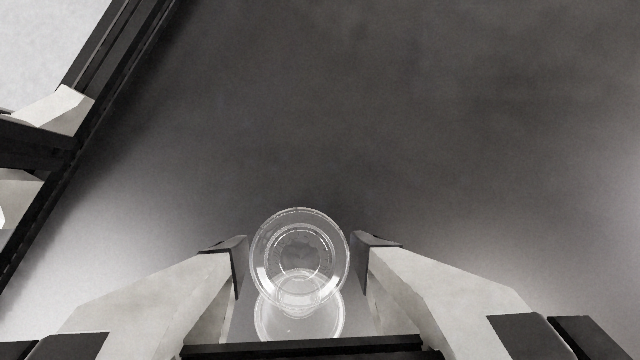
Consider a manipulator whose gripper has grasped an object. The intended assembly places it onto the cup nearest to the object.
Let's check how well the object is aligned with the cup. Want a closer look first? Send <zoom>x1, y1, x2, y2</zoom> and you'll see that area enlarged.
<zoom>110, 30, 440, 360</zoom>
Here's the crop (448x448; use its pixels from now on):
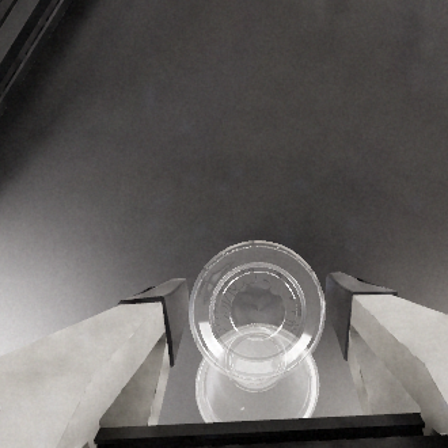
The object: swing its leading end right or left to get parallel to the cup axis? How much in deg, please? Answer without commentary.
1° left
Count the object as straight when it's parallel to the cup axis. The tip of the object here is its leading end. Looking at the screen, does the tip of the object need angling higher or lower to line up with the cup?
Higher
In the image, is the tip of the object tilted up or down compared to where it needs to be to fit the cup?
down
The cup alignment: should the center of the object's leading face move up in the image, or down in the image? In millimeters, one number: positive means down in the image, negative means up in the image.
27.9
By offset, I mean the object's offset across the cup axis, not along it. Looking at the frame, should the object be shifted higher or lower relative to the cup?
Lower
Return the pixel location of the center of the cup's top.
(257, 387)
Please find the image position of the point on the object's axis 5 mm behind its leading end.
(257, 310)
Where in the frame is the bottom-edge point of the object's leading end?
(257, 383)
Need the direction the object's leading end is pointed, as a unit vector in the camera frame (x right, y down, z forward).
[-0.06, 0.18, 0.98]
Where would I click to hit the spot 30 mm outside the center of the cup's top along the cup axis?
(260, 422)
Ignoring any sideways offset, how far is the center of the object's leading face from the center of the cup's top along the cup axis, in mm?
4.5 mm
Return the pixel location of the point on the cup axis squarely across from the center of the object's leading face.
(258, 391)
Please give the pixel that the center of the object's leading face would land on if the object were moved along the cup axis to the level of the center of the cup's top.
(257, 307)
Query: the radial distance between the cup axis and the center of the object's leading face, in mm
27.9
